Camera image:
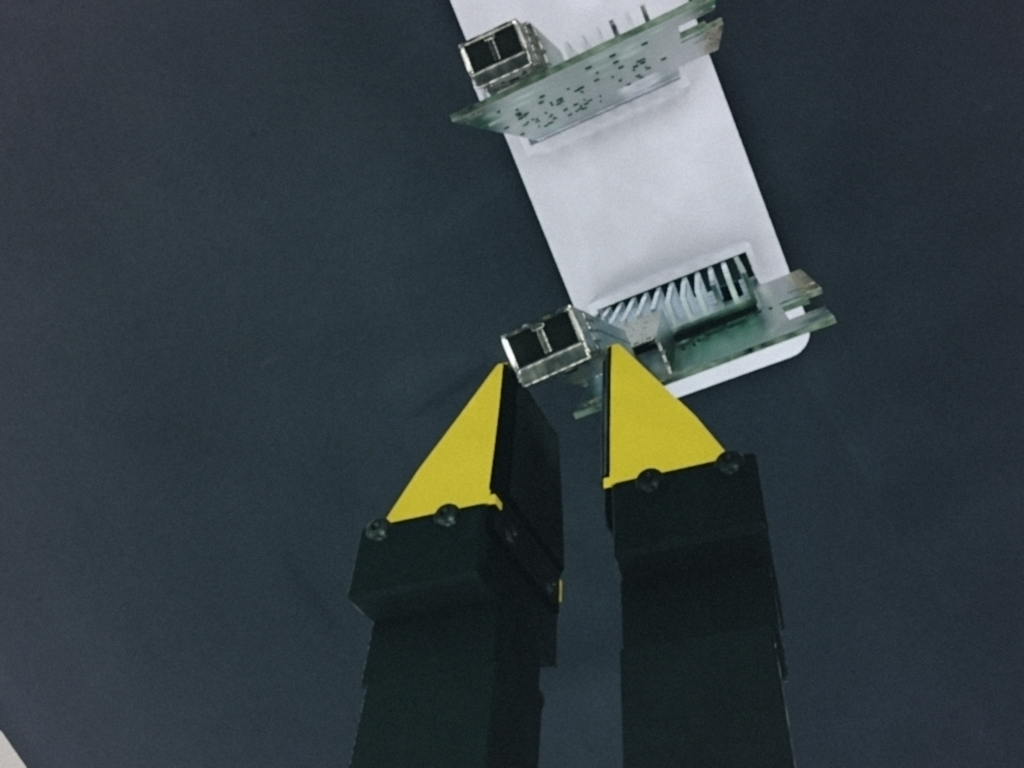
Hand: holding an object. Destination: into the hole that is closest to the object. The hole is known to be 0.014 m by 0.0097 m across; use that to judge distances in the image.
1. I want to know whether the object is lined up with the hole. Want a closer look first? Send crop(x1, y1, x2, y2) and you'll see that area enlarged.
crop(490, 240, 710, 460)
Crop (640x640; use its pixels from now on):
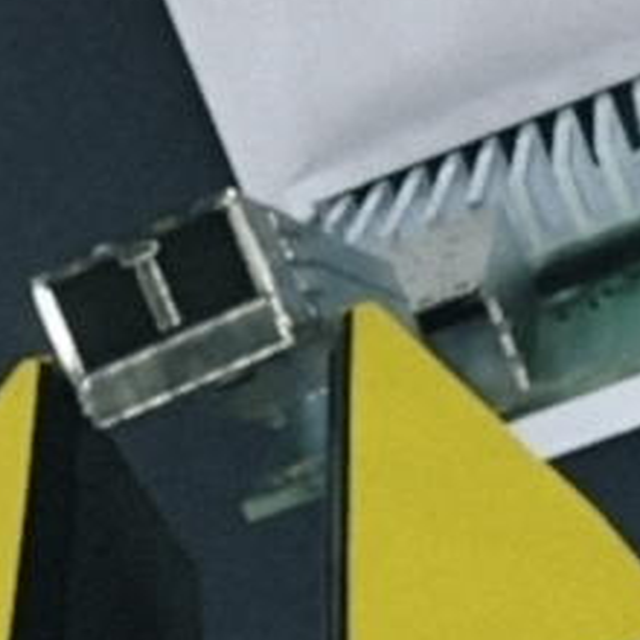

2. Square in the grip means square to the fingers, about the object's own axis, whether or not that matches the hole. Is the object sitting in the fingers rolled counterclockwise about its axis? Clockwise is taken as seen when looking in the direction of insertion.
Yes

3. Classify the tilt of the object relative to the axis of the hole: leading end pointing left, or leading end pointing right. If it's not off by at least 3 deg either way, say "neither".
Right

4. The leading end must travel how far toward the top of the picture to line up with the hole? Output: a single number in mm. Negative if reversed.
-3

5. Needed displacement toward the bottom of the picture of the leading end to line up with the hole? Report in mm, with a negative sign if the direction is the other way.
+3

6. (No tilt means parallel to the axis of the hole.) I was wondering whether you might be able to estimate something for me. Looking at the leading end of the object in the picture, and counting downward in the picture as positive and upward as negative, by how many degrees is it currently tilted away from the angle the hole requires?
+13°

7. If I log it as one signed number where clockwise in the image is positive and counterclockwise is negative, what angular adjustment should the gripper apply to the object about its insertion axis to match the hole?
3°

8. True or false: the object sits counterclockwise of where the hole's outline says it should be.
True.

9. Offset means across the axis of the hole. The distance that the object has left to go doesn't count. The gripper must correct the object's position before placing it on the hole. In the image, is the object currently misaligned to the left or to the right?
To the left

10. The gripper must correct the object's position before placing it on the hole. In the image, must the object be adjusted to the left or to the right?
To the right

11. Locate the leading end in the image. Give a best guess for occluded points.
(334, 345)

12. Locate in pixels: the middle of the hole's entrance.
(419, 375)

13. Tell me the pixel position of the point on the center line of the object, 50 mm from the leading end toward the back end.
(183, 305)

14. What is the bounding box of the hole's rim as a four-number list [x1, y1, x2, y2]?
[314, 287, 525, 461]

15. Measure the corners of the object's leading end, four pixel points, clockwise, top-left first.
(235, 331), (393, 260), (435, 359), (276, 429)

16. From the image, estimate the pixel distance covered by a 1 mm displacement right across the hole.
12.7

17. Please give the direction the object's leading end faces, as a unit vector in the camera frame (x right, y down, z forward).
[0.28, 0.02, 0.96]

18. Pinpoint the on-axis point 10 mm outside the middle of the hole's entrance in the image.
(411, 401)

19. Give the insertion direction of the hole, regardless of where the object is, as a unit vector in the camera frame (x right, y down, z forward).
[0.19, -0.21, 0.96]

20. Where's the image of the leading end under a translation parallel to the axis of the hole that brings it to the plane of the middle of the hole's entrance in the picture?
(338, 336)
